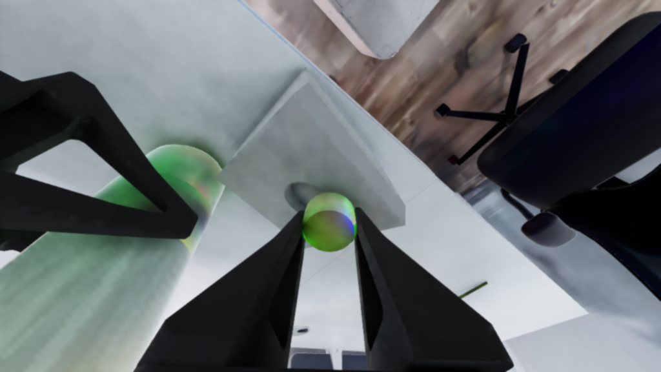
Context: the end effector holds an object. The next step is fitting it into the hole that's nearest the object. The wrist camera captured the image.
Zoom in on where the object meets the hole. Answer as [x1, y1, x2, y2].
[250, 120, 440, 310]
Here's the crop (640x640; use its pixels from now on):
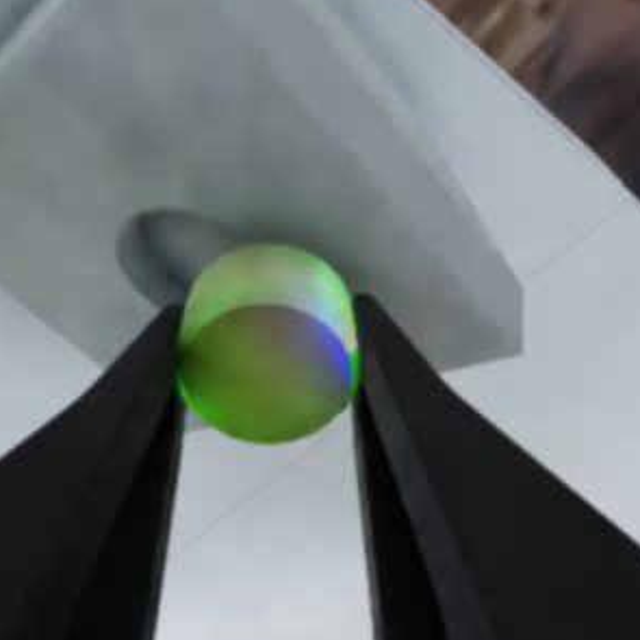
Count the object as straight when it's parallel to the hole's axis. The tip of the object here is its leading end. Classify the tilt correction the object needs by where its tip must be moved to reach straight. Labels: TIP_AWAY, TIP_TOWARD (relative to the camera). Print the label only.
TIP_TOWARD
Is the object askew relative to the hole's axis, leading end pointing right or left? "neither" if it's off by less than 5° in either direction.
left
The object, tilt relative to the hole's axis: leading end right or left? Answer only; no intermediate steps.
left
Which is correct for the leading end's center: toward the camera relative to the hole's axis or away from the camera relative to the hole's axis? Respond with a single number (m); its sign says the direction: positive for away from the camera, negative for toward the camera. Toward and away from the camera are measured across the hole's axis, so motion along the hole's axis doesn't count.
-0.009
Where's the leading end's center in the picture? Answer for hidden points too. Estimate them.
x=269, y=319
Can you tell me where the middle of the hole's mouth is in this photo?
x=194, y=273
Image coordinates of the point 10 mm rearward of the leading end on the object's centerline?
x=267, y=351
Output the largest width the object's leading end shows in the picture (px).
167
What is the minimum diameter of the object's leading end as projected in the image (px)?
143
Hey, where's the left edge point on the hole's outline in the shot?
x=115, y=239
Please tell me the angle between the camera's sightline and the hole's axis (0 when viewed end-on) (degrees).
52
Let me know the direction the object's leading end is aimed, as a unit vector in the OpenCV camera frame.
[0.02, -0.40, 0.91]
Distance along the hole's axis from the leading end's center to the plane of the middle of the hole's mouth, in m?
0.010 m
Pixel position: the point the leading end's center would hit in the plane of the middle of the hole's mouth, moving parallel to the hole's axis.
x=282, y=281
